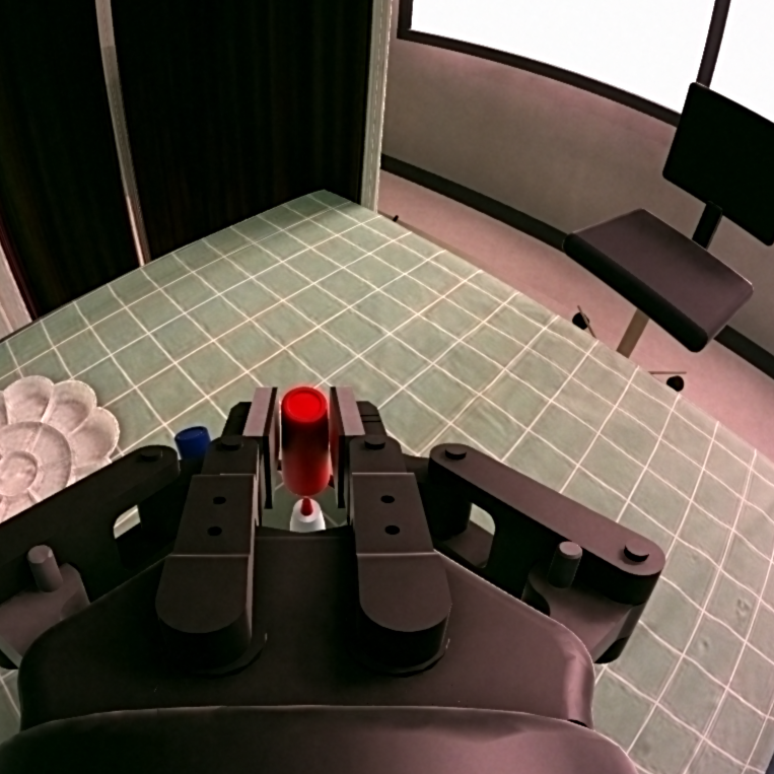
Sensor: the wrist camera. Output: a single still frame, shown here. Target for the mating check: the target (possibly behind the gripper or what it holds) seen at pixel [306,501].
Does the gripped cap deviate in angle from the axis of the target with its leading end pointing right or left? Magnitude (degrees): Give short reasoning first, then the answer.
Leading end at [305, 474]
30 mm back along its center line: [304, 430]
If it were straight, that would be at [304, 424]
The difference has a component of 0.5 px right
At about 3.24 px/mm, that's 0.5 / 3.24 = 0.2 mm
Its upper end leans asin(0.2 / 30) = 0° that way
So: 0°
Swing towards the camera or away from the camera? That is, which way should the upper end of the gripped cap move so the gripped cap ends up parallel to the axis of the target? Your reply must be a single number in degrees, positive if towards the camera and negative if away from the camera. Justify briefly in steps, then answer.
If it were straight, the gripped cap would be seen about 31° from end-on
It's seen about 27° from end-on
Its upper end leans 31 - 27 = 4° towards the camera, so its leading end points away from the camera
So: -4
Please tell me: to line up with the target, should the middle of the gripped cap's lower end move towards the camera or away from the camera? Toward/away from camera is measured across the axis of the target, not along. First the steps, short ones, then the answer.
Leading end at [305, 474], target at [306, 501]
Gap along the axis ≈ 5.1 mm
Pushed straight on, it lands at [306, 481]
Its miss has a component of 19.6 px away from the camera
Scale that way ≈ 2.39 px/mm
Offset = 19.6 / 2.39 = 8.2 mm
So: towards
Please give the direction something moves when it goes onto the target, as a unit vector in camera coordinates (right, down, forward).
[-0.01, 0.71, 0.70]
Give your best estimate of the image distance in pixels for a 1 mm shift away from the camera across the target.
2.4
